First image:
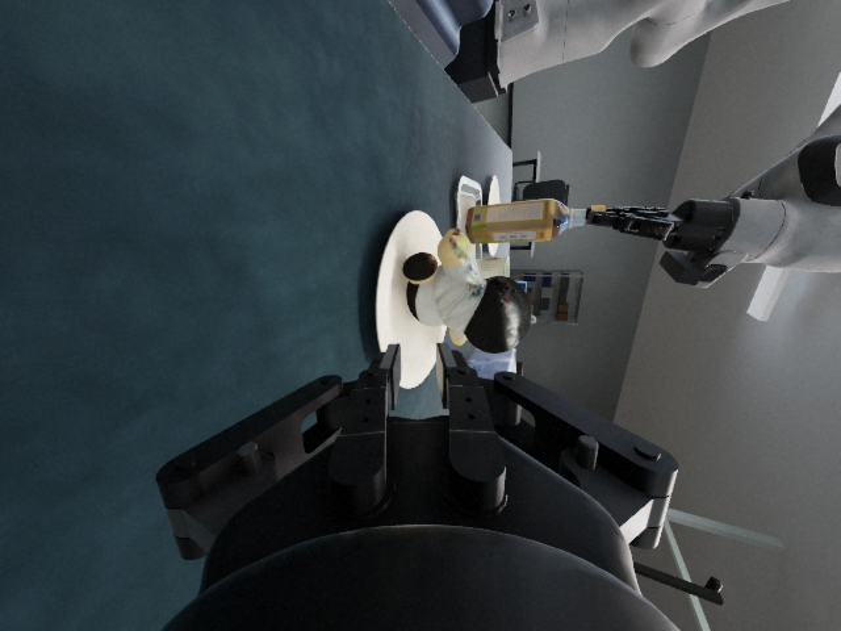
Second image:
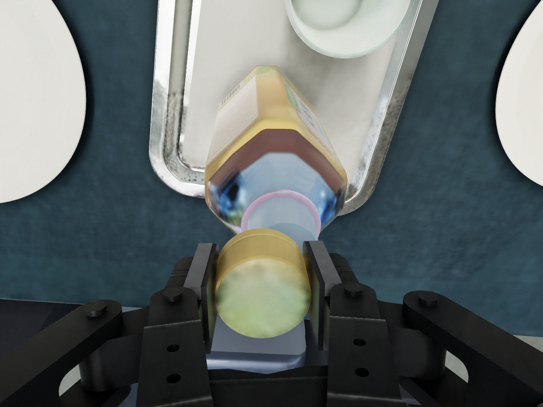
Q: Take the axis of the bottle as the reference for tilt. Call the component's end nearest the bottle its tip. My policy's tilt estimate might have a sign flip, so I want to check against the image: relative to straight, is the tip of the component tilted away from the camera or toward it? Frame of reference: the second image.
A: The tip is tilted away from the camera.
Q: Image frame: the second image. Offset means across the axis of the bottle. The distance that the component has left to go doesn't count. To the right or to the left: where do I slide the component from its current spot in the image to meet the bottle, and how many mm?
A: To the right, 9.3 mm
